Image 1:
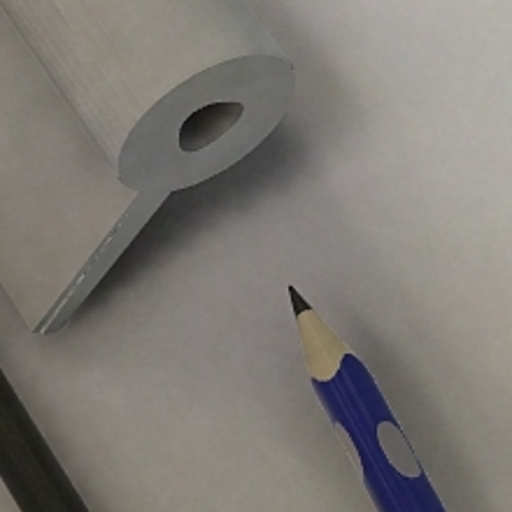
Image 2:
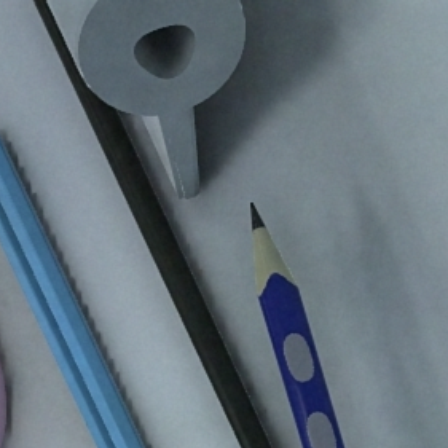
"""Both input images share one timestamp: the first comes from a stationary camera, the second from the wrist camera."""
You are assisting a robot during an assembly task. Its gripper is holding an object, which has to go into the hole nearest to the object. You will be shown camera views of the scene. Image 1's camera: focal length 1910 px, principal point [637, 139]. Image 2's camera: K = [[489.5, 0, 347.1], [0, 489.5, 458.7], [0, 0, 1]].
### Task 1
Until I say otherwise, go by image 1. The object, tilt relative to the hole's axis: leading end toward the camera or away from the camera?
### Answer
Away
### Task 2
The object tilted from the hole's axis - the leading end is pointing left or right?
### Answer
Right
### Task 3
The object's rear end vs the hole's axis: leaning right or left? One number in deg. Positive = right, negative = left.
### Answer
-6.0
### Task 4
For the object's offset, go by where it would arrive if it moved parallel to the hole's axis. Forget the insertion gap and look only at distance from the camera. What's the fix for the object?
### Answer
Move it toward the camera.
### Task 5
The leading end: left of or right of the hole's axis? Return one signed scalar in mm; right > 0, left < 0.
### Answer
-3.4
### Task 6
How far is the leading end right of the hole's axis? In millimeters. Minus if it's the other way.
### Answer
-3.4
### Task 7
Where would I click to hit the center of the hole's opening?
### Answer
[208, 125]
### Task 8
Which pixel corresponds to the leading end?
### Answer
[289, 286]
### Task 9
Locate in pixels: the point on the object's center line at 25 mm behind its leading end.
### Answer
[375, 445]
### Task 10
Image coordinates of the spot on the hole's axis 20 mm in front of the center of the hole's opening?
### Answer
[291, 241]
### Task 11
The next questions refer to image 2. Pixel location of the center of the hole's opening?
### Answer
[166, 52]
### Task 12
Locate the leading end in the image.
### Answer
[251, 203]
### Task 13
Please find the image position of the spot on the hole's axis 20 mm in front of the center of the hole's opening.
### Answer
[222, 177]
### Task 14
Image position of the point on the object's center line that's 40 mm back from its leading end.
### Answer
[317, 427]
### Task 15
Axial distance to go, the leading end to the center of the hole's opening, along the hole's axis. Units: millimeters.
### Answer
21.4 mm
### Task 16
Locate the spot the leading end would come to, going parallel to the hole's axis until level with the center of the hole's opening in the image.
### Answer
[198, 82]
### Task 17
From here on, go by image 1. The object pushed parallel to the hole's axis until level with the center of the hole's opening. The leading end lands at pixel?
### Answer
[203, 163]
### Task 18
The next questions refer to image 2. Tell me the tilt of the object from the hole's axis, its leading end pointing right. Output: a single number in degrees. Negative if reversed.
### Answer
7.9
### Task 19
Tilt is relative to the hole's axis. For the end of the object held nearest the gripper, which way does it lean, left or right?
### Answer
left
